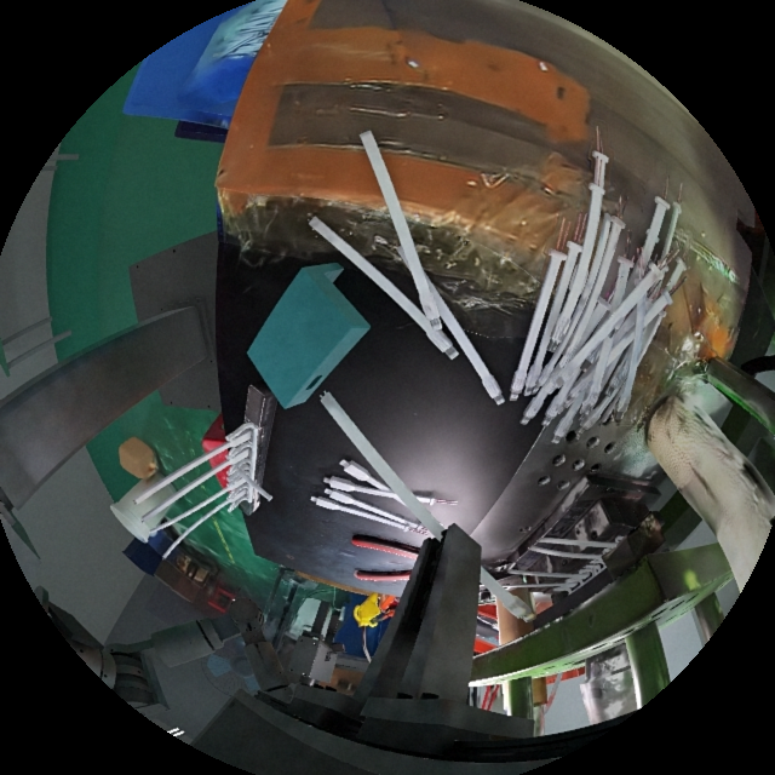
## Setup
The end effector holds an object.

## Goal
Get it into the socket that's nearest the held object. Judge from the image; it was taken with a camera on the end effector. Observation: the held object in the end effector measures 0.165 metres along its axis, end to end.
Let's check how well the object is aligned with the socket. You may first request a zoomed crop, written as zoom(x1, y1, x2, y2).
zoom(270, 330, 400, 460)
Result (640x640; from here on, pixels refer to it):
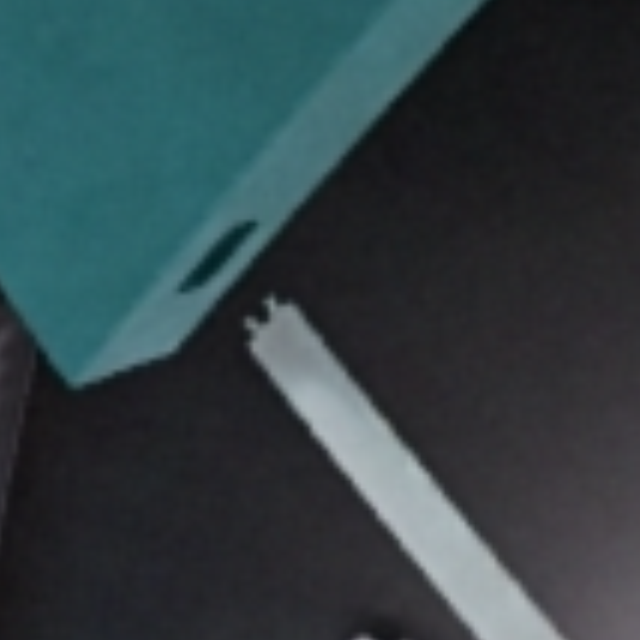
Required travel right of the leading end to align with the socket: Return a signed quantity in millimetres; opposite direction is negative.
0.0
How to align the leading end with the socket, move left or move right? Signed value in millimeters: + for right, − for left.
0.0
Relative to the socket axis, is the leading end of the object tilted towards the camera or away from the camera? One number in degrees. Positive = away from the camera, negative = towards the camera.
4.9
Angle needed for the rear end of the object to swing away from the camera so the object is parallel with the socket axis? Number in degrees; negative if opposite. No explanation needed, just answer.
4.9
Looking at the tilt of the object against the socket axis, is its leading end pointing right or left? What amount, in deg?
Left, 1.2°
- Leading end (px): (257, 309)
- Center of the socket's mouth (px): (217, 256)
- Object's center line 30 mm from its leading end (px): (454, 547)
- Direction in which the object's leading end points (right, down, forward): [-0.66, -0.73, 0.20]
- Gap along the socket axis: 6.0 mm
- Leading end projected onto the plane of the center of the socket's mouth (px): (221, 261)
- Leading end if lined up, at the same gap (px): (254, 304)
